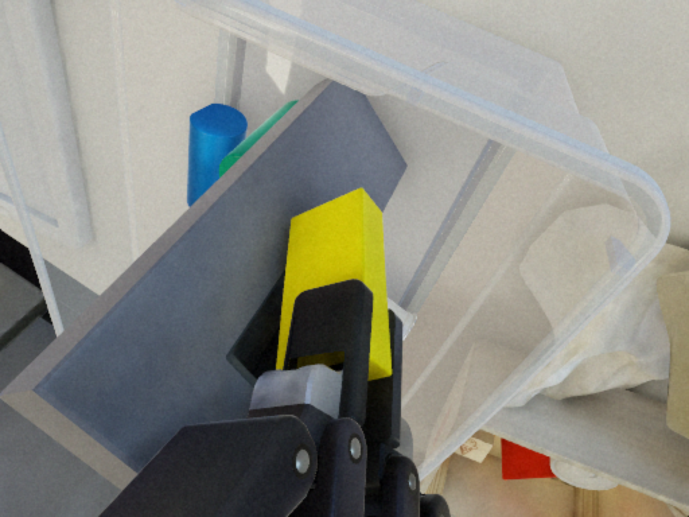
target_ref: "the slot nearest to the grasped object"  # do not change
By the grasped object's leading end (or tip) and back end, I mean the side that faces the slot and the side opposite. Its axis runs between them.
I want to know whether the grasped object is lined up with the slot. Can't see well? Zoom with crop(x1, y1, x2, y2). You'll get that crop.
crop(140, 150, 480, 490)
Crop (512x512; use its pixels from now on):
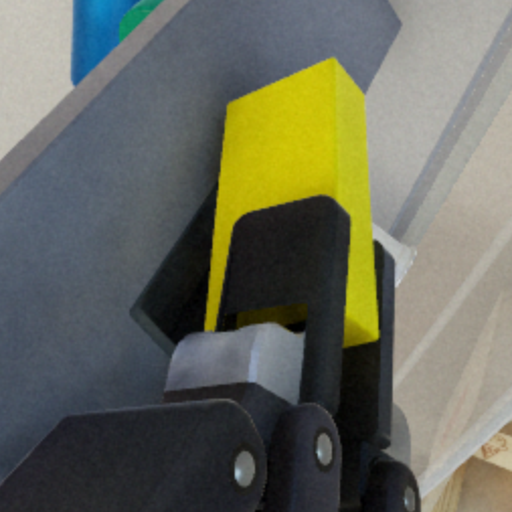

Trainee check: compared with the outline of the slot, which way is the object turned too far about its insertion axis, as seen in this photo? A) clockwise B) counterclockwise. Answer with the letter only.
B

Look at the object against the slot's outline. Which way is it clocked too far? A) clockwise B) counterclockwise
B

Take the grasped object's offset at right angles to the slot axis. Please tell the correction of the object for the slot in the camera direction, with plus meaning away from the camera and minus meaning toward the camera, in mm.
+7.0 mm

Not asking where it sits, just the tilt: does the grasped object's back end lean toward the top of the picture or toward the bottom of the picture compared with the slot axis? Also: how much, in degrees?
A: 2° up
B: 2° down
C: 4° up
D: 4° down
C

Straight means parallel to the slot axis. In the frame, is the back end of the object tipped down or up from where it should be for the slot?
up

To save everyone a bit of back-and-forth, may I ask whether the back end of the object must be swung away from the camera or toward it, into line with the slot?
Toward

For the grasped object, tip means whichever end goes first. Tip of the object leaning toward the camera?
Yes

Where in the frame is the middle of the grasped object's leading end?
x=235, y=226

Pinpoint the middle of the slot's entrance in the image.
x=237, y=225

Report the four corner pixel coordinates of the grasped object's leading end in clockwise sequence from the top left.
x=225, y=101, x=261, y=136, x=247, y=373, x=200, y=347

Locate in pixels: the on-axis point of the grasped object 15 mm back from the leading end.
x=295, y=205

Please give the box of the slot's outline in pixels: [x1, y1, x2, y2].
[137, 109, 310, 369]

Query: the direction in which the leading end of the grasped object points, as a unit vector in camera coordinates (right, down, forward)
[-0.85, 0.32, 0.42]

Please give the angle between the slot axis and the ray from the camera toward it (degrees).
46

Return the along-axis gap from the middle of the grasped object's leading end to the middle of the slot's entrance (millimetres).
6.1

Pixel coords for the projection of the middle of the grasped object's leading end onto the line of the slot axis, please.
x=257, y=220

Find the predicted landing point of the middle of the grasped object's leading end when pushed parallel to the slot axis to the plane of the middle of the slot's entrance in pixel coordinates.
x=215, y=231

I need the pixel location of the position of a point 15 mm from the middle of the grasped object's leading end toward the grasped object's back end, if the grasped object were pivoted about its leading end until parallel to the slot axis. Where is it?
x=288, y=212
